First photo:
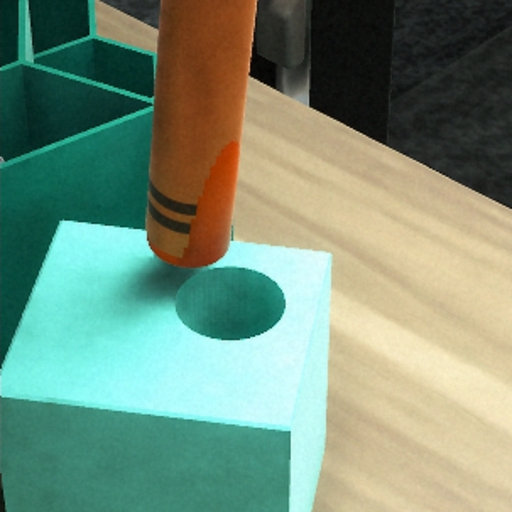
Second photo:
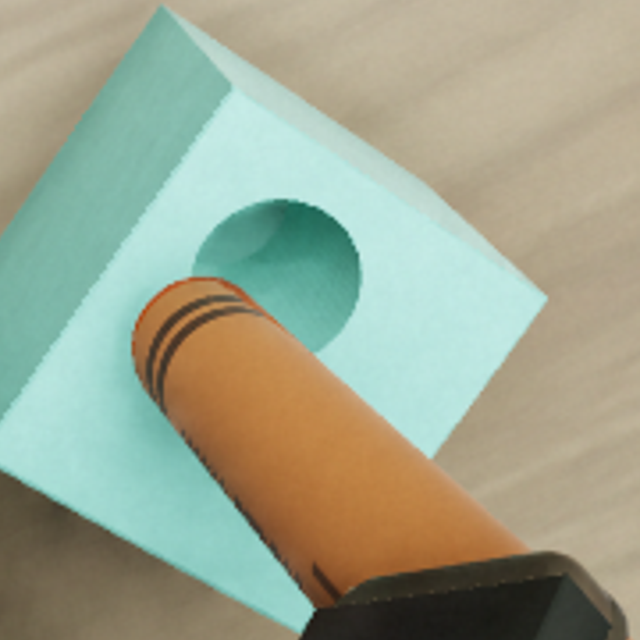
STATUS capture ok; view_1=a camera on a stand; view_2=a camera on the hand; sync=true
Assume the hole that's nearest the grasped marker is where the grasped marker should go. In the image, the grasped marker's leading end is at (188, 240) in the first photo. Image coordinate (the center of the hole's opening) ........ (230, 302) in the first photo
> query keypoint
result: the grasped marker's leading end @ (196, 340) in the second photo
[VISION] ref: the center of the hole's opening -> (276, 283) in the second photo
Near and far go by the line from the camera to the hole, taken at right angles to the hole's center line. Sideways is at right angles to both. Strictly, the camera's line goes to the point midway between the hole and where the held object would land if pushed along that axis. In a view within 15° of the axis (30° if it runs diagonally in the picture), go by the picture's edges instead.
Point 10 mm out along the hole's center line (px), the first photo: (229, 259)
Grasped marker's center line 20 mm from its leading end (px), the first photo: (196, 155)
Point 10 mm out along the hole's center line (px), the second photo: (296, 313)
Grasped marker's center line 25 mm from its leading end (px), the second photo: (267, 416)
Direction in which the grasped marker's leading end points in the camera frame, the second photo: [-0.32, -0.22, 0.92]
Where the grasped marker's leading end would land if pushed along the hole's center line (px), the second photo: (184, 317)
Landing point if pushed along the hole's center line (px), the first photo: (189, 273)

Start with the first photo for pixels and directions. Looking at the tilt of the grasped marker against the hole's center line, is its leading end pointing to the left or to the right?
Left

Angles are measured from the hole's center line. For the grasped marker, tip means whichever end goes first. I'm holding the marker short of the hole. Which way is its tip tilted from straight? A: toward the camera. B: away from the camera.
B

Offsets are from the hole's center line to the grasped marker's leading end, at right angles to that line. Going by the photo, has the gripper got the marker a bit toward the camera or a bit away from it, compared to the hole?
A bit away from the camera, 8.0 mm.

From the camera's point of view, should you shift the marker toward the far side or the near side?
The near side
